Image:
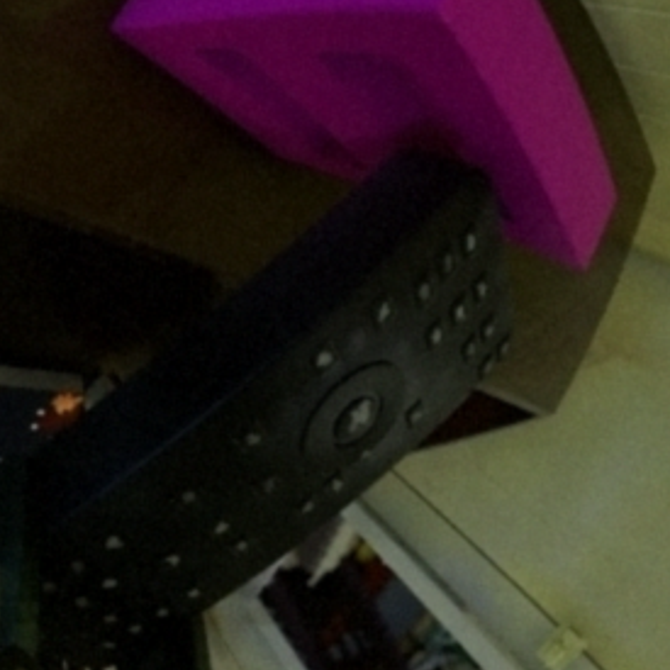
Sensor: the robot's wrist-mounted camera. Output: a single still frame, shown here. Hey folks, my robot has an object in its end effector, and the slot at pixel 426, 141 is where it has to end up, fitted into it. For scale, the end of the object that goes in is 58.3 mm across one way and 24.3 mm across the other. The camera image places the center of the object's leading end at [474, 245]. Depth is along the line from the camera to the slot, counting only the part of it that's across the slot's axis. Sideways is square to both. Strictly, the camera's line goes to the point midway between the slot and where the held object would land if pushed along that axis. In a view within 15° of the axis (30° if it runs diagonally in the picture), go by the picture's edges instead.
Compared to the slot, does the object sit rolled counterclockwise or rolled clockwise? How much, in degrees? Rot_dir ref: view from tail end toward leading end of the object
1° clockwise

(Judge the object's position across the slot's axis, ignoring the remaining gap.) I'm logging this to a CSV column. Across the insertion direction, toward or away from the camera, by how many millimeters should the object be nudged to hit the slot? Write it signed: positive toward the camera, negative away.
16.1

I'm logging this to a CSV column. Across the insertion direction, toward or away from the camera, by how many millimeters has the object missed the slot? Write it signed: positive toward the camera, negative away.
-16.1

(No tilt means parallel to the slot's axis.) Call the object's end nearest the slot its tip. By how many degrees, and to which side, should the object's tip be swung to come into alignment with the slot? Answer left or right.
15 degrees, left

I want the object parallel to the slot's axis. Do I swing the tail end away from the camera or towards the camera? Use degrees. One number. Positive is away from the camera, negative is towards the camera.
15

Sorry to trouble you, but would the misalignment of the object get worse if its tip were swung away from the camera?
Yes

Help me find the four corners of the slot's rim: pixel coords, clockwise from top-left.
[308, 50], [400, 56], [517, 224], [441, 196]

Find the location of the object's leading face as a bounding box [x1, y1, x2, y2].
[413, 138, 518, 338]

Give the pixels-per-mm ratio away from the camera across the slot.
1.6

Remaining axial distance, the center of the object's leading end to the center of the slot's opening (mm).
10.2 mm

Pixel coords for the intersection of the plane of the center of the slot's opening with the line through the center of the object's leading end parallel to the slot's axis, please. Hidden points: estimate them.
[493, 208]

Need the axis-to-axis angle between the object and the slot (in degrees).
20
